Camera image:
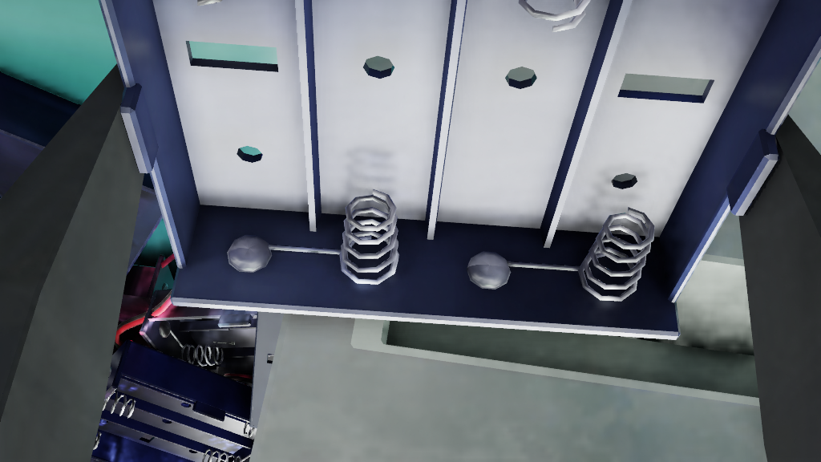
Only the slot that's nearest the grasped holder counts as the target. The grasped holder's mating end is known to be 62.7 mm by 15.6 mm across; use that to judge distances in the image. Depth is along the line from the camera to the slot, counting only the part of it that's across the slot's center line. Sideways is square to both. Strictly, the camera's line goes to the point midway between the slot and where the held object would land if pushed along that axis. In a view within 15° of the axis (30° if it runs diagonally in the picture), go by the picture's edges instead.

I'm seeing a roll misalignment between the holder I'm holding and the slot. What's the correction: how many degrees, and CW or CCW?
4° CW
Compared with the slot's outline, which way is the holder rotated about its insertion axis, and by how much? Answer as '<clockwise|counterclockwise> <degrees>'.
counterclockwise 4
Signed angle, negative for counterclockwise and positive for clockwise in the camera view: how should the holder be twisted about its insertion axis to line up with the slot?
4°
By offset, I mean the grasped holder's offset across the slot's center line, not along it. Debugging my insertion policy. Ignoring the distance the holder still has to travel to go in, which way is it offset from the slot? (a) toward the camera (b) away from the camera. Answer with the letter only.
a
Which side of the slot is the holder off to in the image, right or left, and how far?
Left, 27 mm
